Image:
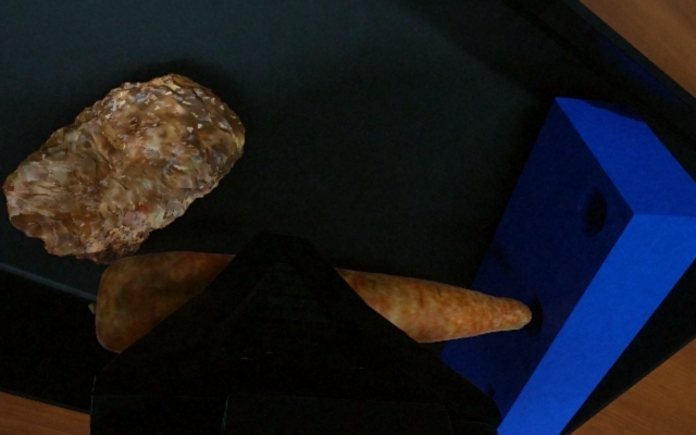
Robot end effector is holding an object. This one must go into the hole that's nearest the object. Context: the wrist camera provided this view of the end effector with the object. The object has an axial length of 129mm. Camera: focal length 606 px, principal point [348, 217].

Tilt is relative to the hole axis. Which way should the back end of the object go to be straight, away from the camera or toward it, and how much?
Away from the camera, 5.8 degrees.
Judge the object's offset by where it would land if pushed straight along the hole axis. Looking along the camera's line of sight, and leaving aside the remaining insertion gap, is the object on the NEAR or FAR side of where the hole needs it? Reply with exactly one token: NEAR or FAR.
NEAR
